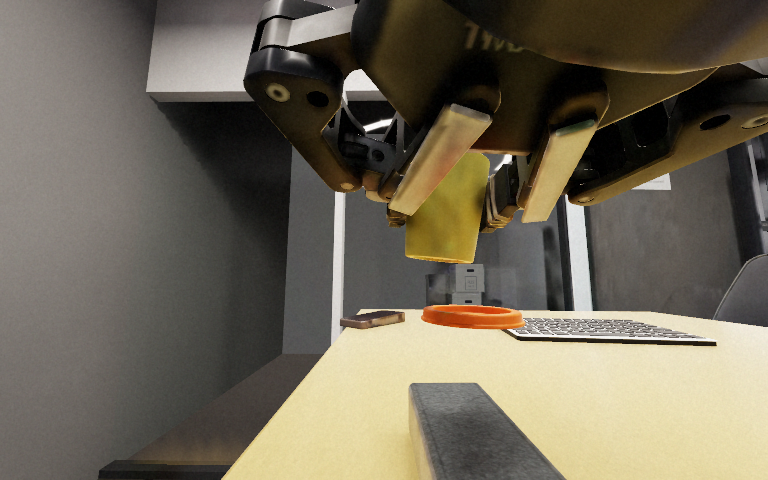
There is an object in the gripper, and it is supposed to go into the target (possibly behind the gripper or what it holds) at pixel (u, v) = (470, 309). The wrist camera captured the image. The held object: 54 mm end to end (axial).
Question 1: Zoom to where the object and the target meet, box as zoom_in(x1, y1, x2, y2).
zoom_in(310, 130, 550, 370)
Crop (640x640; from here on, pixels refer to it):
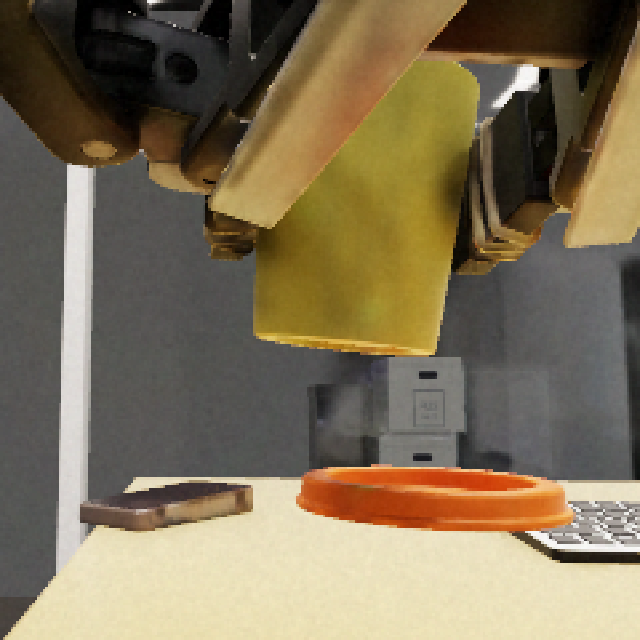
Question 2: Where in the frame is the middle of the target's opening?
[428, 478]
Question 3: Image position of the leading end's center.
[342, 346]
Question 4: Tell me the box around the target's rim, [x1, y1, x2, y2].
[328, 468, 536, 491]
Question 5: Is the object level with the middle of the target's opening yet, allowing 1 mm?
no
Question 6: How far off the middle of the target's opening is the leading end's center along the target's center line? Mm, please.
26 mm
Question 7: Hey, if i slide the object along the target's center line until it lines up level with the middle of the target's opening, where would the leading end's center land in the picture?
[344, 477]
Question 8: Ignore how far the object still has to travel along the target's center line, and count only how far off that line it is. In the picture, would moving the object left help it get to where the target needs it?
No
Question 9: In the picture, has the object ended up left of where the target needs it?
Yes
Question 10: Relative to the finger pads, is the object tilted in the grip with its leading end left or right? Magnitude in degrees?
3.4° left
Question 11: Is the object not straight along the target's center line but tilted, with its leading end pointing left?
yes
